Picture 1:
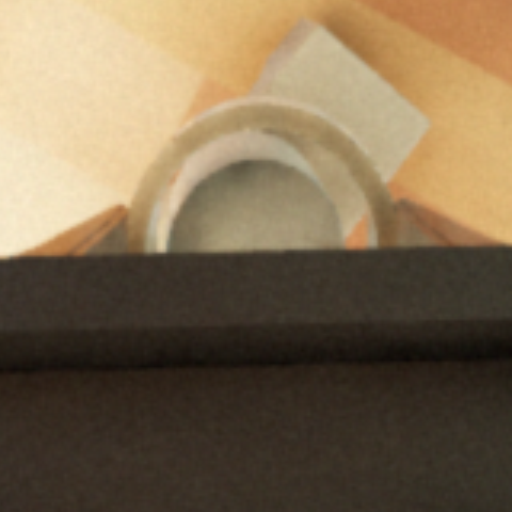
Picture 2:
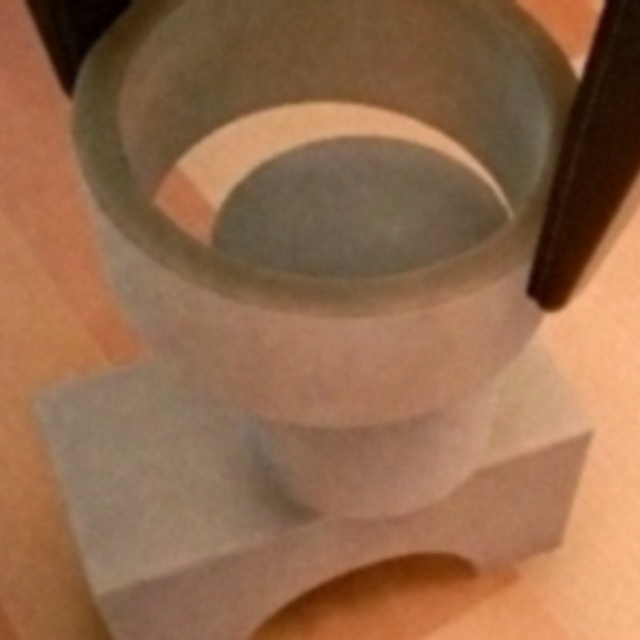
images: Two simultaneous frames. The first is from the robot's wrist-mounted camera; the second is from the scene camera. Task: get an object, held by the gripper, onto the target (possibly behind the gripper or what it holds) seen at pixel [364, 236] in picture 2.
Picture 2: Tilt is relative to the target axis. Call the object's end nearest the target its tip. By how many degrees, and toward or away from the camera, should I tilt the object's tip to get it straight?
5 degrees, toward the camera.

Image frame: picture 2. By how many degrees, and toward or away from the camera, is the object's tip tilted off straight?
5 degrees, away from the camera.

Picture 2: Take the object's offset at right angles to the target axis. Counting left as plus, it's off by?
2.7 mm

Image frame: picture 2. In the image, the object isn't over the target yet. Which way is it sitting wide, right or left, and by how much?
Left, 2.7 mm

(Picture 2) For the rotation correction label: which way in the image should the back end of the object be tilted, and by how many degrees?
Left, 2°

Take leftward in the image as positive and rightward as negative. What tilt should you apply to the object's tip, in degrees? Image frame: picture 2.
-2°

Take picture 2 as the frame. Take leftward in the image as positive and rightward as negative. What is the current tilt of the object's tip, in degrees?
2°

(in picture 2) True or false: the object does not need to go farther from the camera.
False
